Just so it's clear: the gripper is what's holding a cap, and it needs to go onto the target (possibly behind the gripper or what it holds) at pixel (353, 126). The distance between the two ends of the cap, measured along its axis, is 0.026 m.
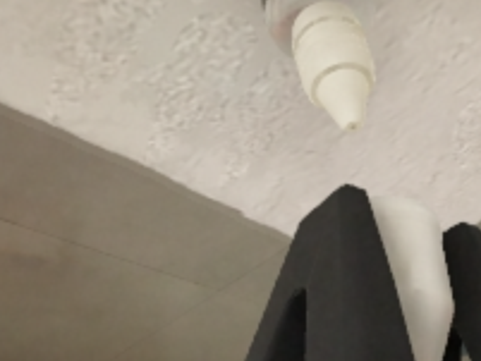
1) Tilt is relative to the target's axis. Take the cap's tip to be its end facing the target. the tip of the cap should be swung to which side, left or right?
left
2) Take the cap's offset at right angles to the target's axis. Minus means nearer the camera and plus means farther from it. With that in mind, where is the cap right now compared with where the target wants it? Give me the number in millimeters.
+5 mm
